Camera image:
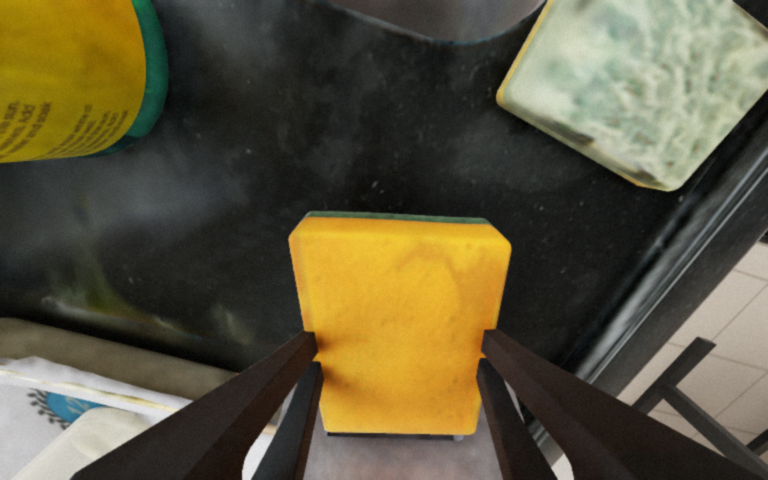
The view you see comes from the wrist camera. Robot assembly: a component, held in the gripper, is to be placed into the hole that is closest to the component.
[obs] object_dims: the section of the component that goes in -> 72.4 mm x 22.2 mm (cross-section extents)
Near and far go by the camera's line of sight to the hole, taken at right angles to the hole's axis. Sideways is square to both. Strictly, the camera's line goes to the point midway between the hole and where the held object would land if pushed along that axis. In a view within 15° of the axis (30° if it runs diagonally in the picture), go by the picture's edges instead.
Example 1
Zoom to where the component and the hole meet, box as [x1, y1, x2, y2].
[190, 60, 610, 480]
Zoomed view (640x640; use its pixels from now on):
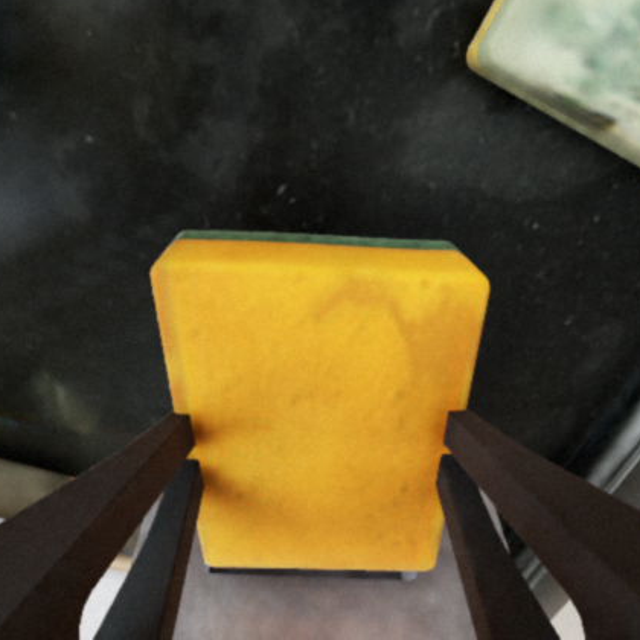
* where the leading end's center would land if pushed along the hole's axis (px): (314, 547)
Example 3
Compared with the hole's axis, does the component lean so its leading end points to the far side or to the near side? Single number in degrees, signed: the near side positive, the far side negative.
14
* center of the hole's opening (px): (310, 536)
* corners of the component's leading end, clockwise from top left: (219, 504), (415, 506), (432, 573), (205, 569)
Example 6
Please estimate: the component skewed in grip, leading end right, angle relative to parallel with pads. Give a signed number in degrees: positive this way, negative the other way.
-1
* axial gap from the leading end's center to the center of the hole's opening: 12.4 mm
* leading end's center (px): (317, 536)
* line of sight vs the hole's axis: 16°
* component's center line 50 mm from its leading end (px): (319, 426)
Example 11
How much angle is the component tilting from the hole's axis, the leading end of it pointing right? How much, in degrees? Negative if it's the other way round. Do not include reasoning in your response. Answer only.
9
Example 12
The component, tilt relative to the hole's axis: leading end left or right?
right
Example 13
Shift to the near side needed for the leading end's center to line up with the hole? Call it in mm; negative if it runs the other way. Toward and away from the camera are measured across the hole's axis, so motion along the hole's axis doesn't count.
-2.6
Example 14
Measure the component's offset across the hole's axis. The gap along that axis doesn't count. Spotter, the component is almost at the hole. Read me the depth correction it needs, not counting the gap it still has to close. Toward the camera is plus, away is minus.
-2.6 mm
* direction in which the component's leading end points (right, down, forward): [0.01, 0.90, 0.43]
